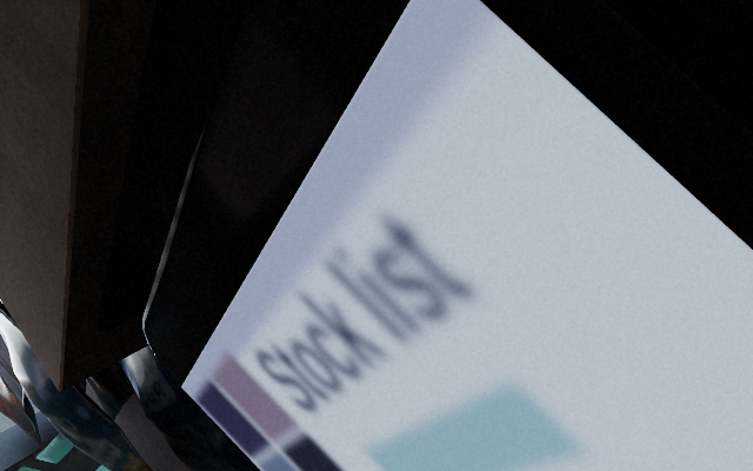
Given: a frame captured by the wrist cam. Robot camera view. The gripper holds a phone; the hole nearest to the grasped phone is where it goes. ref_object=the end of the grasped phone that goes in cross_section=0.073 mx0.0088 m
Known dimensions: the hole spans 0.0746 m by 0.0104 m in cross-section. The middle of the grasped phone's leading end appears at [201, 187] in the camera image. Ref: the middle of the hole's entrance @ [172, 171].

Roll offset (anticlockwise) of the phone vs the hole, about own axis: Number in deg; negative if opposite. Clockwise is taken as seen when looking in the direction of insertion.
0.6

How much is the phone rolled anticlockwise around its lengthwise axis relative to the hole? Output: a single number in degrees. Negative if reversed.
0.6

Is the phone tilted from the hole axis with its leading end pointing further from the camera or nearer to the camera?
nearer

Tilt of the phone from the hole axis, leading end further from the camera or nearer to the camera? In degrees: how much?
4.0° nearer

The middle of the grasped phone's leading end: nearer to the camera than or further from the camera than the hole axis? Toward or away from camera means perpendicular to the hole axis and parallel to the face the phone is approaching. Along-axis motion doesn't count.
further

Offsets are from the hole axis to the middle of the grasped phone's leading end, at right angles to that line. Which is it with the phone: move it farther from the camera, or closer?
Move it closer to the camera, 2.4 mm.

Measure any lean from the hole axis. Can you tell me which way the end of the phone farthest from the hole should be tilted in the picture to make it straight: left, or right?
Left

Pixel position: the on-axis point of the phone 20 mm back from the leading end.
[325, 312]

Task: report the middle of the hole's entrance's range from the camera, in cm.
5.1 cm

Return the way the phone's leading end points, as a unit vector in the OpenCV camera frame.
[-0.71, -0.70, 0.06]

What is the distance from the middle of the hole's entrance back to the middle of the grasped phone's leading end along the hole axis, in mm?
2.2

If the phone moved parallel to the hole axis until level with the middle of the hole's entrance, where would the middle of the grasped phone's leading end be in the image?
[190, 174]

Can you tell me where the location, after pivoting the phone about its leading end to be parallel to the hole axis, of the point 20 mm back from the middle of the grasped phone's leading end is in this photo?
[308, 326]
